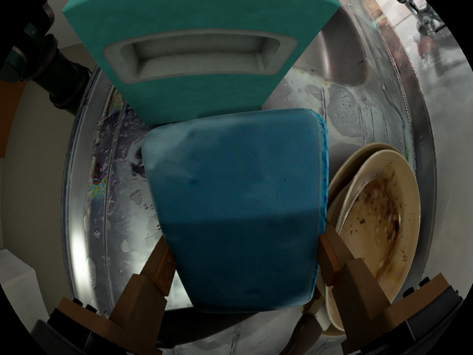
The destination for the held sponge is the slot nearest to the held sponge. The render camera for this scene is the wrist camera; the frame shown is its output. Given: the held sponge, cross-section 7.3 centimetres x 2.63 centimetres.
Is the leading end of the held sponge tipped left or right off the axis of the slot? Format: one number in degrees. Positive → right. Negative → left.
-2
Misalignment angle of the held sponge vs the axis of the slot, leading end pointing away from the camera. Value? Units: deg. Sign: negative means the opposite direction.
-17
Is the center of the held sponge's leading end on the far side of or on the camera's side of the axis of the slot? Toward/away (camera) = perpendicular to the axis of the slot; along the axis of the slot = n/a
Camera's side
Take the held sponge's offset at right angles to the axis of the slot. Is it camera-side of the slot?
Yes.
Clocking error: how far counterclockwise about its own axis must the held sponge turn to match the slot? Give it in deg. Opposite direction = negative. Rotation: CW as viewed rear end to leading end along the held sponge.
-15
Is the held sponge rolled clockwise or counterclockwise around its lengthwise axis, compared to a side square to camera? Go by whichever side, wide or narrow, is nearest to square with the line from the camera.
Counterclockwise
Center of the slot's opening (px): x=200, y=54
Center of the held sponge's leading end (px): x=229, y=116
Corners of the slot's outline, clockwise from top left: x=117, y=46, x=283, y=39, x=264, y=71, x=135, y=80
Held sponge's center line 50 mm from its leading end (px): x=243, y=226
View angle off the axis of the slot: 47°
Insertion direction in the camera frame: [-0.12, -0.99, 0.04]
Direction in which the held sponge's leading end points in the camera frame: [-0.12, -0.96, -0.26]
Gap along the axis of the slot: 37 mm
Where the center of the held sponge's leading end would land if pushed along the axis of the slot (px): x=221, y=50
